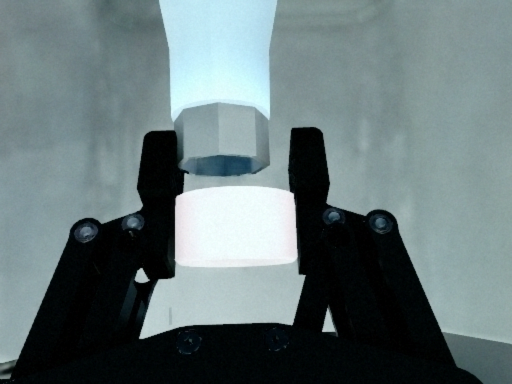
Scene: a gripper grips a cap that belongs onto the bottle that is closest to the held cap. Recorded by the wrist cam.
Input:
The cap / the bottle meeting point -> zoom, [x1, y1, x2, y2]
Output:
[160, 50, 400, 290]
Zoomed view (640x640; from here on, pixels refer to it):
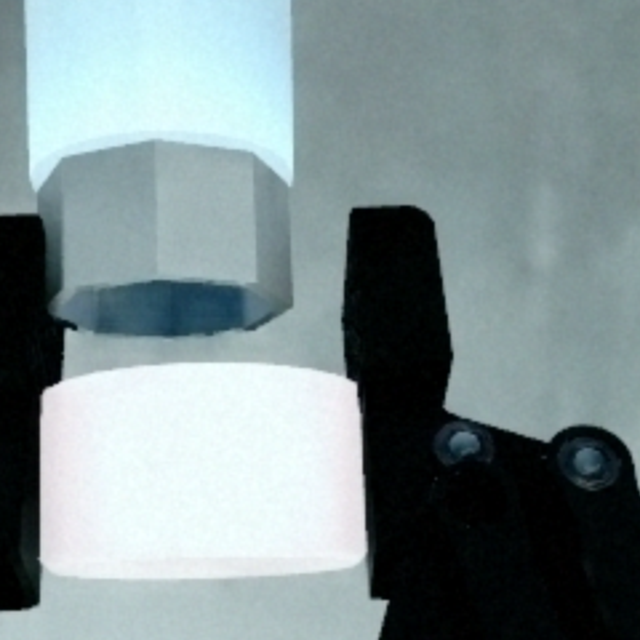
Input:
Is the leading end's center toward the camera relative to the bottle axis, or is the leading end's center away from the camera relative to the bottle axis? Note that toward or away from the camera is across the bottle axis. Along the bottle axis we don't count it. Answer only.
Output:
Toward
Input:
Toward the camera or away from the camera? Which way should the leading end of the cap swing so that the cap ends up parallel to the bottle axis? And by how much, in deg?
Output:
0 degrees
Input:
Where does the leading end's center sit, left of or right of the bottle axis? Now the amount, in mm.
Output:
Right, 3.2 mm
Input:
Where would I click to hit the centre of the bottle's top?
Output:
(166, 310)
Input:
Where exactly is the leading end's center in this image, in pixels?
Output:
(201, 398)
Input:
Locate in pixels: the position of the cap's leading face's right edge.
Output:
(359, 394)
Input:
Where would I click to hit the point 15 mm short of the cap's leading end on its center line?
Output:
(204, 558)
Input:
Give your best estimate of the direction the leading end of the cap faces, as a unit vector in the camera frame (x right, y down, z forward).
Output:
[-0.03, -0.98, 0.21]
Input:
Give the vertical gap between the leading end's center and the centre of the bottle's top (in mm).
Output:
9.1 mm
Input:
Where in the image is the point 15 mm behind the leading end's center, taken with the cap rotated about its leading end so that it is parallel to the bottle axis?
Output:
(205, 558)
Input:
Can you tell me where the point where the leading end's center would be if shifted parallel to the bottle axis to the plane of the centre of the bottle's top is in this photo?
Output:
(198, 304)
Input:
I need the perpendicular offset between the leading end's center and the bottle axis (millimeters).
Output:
3.8 mm
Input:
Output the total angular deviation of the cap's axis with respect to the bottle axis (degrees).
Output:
0 degrees
